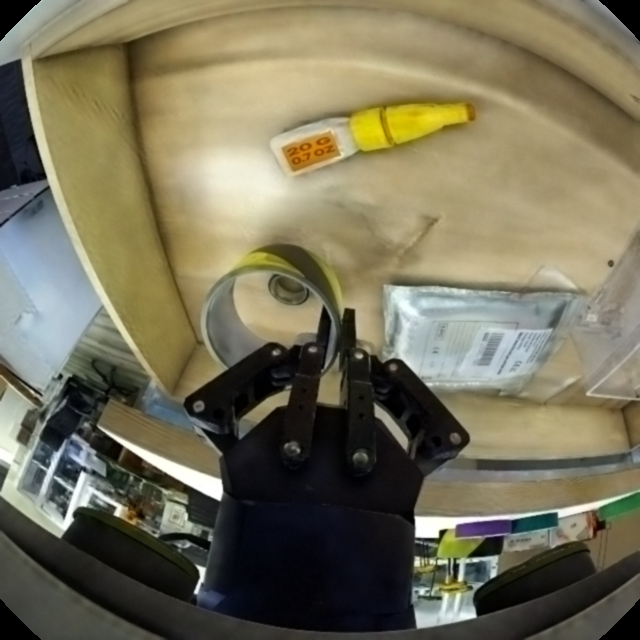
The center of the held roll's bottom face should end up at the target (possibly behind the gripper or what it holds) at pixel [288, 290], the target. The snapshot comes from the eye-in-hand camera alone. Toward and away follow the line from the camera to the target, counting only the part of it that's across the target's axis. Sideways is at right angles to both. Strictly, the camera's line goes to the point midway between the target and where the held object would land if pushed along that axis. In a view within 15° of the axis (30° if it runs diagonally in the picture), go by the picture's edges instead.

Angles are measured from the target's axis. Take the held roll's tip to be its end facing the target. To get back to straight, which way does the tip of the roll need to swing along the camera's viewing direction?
Toward the camera

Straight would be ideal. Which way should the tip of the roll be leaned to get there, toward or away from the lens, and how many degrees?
Toward the lens, 21°

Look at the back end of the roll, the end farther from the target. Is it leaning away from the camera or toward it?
Toward it

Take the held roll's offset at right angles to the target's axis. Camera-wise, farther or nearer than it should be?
Nearer

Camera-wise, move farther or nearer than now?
Farther

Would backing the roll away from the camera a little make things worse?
No
